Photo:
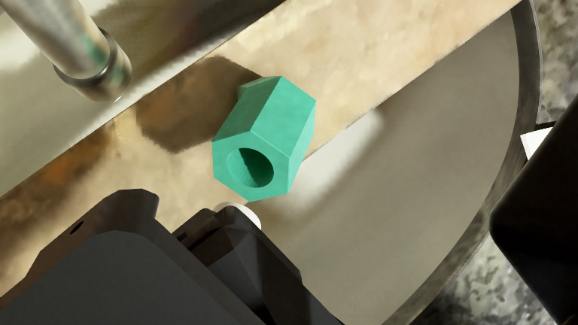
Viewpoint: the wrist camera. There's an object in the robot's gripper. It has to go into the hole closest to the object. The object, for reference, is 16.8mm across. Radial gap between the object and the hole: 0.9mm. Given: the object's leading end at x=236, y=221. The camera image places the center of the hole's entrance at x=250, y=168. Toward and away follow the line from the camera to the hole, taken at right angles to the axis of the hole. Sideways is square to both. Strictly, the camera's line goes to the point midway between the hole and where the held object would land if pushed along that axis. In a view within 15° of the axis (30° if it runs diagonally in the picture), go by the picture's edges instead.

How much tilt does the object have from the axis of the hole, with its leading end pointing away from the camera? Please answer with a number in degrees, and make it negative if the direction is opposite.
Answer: -1

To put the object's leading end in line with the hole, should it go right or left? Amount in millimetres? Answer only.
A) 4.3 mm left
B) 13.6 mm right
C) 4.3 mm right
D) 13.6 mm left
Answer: A

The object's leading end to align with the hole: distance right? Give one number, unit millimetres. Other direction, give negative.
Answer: -4.3

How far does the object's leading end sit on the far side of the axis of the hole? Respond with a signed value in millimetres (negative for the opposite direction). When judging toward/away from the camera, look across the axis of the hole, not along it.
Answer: -8.8

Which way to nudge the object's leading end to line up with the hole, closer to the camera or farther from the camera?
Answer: farther

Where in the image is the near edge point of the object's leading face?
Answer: x=244, y=206

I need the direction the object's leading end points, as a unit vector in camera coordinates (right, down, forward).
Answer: [0.28, -0.60, 0.75]

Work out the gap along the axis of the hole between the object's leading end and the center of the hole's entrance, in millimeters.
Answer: 35.0 mm

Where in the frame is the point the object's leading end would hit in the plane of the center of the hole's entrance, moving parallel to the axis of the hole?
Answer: x=268, y=157

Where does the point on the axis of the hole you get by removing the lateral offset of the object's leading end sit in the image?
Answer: x=215, y=231
